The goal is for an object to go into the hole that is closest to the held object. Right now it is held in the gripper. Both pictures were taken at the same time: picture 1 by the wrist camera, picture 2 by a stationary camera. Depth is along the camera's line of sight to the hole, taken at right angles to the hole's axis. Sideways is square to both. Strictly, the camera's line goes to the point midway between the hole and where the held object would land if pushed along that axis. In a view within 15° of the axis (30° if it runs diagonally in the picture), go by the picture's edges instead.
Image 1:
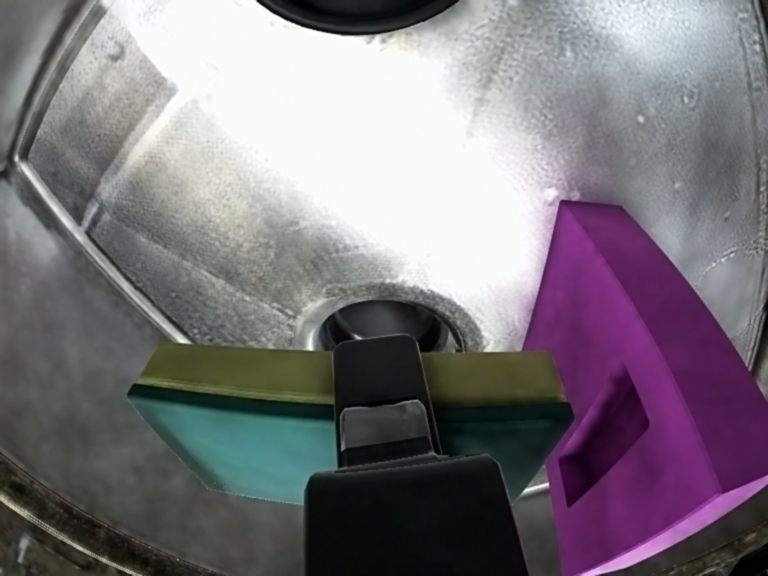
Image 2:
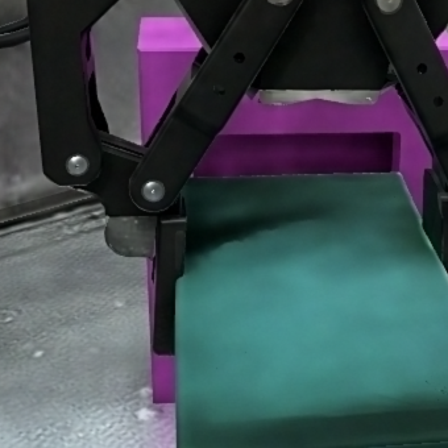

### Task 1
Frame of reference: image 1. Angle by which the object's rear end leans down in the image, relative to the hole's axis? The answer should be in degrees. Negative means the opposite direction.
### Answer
+1

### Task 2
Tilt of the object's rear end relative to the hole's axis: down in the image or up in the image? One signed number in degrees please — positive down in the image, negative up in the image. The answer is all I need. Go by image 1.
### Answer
+1

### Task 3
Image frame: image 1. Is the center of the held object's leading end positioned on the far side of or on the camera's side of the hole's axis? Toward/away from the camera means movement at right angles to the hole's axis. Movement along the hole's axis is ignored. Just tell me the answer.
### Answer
Camera's side

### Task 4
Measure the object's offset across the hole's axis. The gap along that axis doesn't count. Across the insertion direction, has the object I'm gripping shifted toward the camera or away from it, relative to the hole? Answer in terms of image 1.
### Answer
It has shifted toward the camera.

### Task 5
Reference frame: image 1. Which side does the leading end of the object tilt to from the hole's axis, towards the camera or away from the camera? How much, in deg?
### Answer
0°

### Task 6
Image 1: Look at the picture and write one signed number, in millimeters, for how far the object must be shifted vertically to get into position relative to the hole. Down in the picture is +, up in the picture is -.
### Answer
+3.9 mm

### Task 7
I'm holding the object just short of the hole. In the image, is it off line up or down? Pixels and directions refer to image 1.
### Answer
up
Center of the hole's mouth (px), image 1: (593, 445)
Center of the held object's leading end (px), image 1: (533, 441)
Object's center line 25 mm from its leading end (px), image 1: (461, 445)
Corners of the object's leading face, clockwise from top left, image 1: (553, 346), (577, 419), (513, 509), (506, 454)
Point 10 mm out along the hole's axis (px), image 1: (569, 448)
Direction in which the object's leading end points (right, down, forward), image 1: [1.00, 0.00, -0.07]
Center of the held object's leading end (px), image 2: (291, 209)
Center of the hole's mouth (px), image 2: (298, 169)
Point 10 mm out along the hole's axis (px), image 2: (301, 182)
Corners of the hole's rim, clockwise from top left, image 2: (191, 135), (402, 130), (397, 200), (193, 208)
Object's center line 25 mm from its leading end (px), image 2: (299, 248)
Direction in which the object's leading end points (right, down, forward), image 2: [-0.19, -0.38, 0.90]
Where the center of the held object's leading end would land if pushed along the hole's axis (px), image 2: (283, 174)
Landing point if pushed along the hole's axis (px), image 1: (597, 434)

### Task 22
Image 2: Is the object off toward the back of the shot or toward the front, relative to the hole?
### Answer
Toward the back

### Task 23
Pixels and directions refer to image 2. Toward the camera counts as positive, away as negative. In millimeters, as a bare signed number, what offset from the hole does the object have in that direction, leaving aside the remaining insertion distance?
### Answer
-0.8
